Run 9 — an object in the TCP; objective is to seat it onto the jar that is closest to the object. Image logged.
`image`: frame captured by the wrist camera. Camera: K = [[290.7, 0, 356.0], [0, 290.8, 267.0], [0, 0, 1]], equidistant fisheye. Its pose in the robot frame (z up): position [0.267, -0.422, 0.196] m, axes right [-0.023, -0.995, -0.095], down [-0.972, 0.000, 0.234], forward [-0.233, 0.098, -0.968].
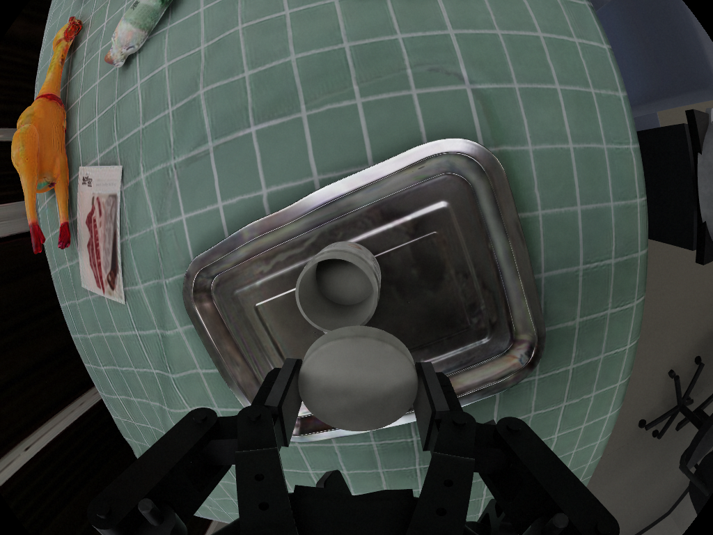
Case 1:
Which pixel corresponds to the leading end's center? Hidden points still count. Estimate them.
[358, 376]

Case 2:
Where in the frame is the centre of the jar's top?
[335, 296]

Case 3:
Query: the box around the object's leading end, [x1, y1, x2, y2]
[302, 325, 415, 416]

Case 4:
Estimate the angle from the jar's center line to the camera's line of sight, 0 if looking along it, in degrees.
22

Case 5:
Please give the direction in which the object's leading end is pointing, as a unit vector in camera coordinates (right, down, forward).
[0.03, -0.24, 0.97]

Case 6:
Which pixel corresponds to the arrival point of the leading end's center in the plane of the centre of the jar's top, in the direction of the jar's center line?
[363, 341]

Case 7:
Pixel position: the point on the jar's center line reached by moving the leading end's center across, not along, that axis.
[322, 322]

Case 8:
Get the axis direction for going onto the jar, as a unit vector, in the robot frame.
[0.00, 0.00, -1.00]

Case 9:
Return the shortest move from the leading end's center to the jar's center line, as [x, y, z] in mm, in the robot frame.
[27.4, 15.0, 0.0]

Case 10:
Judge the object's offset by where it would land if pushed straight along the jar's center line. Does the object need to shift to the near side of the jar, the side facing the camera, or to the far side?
near

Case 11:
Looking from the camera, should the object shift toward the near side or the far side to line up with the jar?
Near side

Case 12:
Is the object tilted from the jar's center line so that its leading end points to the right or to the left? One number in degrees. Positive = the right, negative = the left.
-4

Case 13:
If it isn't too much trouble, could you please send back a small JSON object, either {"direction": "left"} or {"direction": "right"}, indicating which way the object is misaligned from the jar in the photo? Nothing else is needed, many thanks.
{"direction": "right"}

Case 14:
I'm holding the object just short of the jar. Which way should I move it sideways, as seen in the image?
Left.

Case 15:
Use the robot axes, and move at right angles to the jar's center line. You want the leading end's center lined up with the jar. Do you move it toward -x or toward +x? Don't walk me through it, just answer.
+x

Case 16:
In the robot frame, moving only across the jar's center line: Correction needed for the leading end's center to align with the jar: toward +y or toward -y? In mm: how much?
15 mm +y
